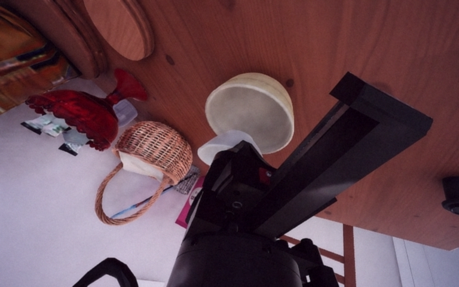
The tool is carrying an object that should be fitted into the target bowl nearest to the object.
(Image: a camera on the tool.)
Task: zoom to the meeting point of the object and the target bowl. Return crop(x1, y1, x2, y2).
crop(180, 40, 350, 210)
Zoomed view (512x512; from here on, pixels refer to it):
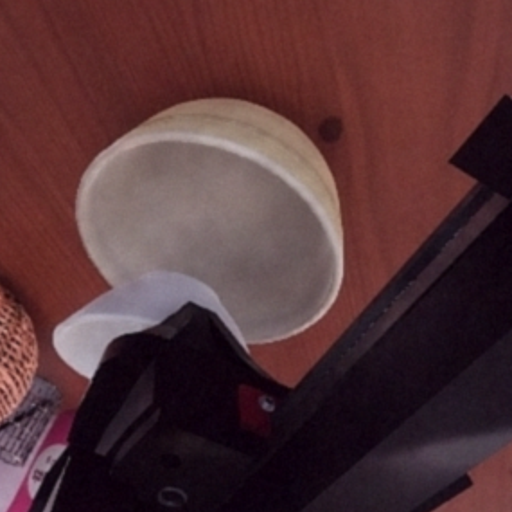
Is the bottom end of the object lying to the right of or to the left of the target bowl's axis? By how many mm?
0.4 mm left
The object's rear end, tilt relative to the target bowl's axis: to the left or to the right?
Right
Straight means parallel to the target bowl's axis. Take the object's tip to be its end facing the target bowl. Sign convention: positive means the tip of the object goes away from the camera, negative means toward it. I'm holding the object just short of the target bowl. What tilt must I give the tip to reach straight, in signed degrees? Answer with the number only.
4.4
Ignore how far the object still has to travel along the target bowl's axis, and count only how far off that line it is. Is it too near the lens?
No
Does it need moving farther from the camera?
No.
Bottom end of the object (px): (176, 298)
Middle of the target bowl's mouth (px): (196, 260)
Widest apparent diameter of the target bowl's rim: 264 px
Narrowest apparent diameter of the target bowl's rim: 181 px
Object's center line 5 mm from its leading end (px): (174, 307)
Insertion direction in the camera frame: [0.39, -0.75, 0.54]
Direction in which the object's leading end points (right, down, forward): [0.28, -0.84, 0.47]
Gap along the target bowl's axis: 9.1 mm
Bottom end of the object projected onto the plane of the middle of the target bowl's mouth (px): (183, 283)
